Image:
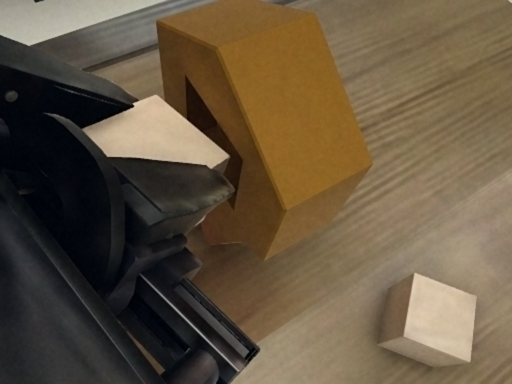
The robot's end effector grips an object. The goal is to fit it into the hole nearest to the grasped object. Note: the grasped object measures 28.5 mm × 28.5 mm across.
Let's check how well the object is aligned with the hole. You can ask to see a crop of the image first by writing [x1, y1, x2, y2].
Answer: [90, 10, 350, 270]
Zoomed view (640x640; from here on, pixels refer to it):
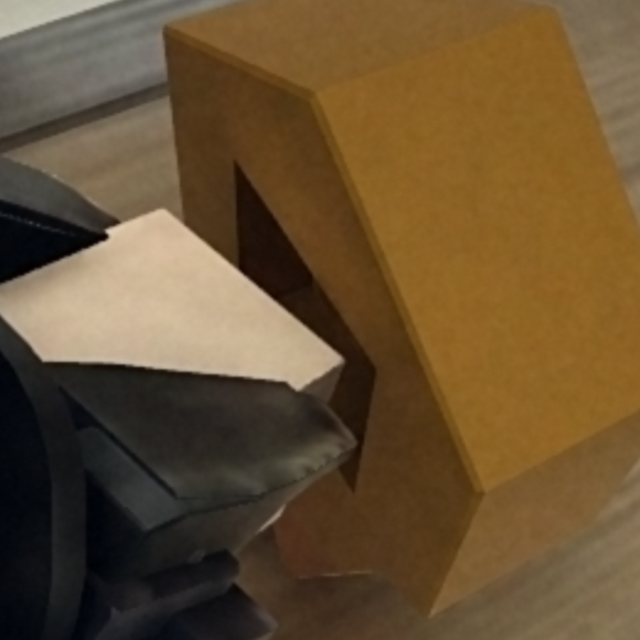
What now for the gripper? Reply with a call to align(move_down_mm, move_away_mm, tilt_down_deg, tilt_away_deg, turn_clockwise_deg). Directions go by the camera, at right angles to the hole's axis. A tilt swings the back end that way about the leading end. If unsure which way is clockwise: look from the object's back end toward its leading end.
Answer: align(0.0, -0.1, -4, 25, 3)
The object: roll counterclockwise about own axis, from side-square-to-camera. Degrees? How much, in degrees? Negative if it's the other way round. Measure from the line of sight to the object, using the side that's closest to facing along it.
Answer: 29.5
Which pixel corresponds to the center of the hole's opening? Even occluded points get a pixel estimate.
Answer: (298, 338)
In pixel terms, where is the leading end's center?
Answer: (226, 369)
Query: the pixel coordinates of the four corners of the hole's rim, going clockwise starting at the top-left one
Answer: (234, 157), (376, 369), (354, 494), (240, 315)
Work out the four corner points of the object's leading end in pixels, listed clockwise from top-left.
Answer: (163, 205), (348, 359), (281, 516), (127, 377)
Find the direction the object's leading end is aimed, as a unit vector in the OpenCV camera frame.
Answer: [0.58, -0.45, 0.69]
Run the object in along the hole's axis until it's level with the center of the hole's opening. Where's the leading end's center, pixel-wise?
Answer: (297, 337)
